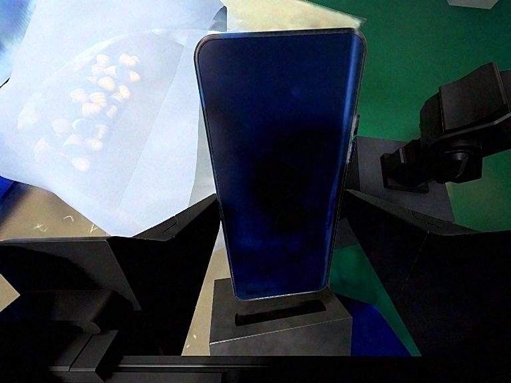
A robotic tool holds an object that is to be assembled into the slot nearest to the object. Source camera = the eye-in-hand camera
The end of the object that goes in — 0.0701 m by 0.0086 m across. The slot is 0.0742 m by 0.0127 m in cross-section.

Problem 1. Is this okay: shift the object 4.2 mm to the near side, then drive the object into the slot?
No. That move goes the wrong way. Tilt the object's rear end 16° to the far side, pivoting on its leading end. Twist it 5° counterclockwise, as seen from its rear end. Shift the object 4.2 mm to the far side. Then slide it straight in.
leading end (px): (280, 292)
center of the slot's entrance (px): (280, 311)
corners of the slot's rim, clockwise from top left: (234, 313), (320, 298), (327, 310), (235, 326)
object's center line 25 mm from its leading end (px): (280, 269)
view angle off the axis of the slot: 47°
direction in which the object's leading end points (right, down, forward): [0.06, 0.89, 0.45]
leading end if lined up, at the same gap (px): (280, 288)
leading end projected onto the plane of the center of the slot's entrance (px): (281, 316)
